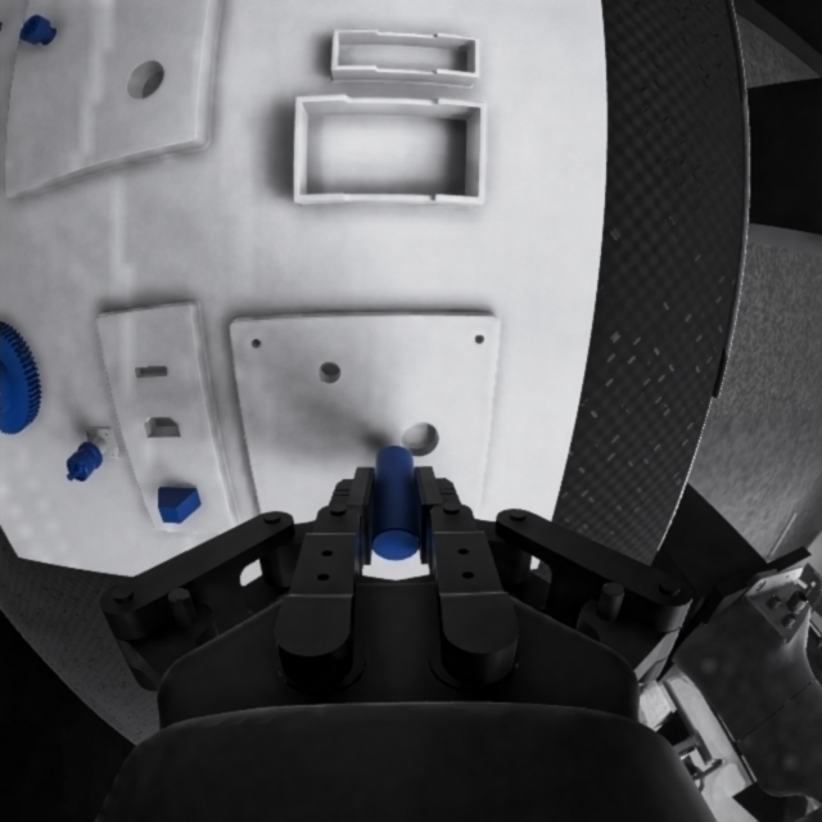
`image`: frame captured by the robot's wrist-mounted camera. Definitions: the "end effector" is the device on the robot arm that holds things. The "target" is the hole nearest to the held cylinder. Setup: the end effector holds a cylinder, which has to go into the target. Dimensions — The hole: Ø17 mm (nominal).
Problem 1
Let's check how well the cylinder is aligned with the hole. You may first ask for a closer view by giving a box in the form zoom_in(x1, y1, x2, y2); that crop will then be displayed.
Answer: zoom_in(290, 360, 480, 550)
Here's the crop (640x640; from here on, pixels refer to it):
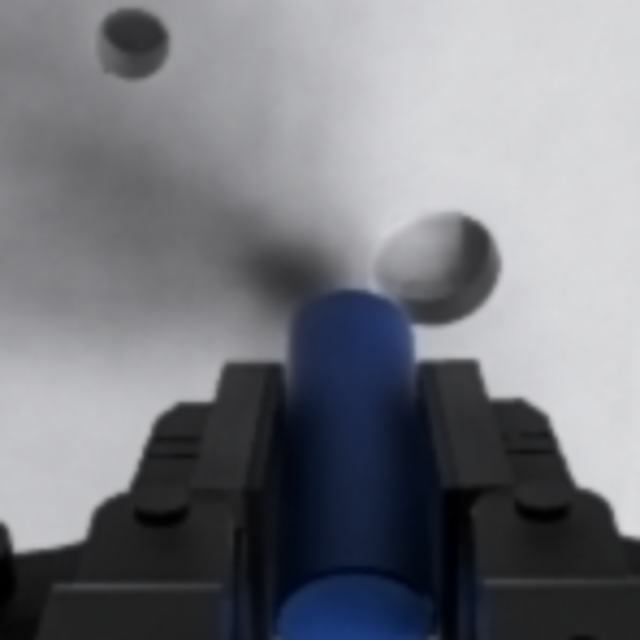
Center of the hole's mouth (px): (434, 270)
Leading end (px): (350, 340)
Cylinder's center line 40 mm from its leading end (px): (353, 563)
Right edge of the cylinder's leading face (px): (413, 330)
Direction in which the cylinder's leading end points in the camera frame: [-0.04, -0.48, 0.88]
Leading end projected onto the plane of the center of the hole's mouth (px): (345, 305)
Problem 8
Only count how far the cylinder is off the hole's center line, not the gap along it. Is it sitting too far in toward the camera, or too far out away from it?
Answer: Too far out away from it
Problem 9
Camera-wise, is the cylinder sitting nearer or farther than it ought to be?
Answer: farther
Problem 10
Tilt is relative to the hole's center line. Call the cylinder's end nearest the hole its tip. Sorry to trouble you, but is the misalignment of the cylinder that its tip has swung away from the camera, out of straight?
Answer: No
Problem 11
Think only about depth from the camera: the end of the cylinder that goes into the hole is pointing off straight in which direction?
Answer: Toward the camera
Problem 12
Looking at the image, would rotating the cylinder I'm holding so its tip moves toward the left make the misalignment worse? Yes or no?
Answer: No
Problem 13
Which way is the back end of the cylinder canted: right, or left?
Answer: It's canted left.
